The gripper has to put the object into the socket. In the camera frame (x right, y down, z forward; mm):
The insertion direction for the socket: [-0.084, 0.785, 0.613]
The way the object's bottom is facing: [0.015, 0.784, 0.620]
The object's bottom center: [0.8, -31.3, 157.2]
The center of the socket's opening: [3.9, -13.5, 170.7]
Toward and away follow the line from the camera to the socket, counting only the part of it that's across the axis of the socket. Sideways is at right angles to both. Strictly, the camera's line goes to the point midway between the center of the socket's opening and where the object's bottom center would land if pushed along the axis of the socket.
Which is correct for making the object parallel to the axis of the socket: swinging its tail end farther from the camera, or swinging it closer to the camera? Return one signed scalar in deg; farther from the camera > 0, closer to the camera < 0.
1

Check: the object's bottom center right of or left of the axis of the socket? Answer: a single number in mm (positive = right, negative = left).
-5

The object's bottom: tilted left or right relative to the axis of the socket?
Right
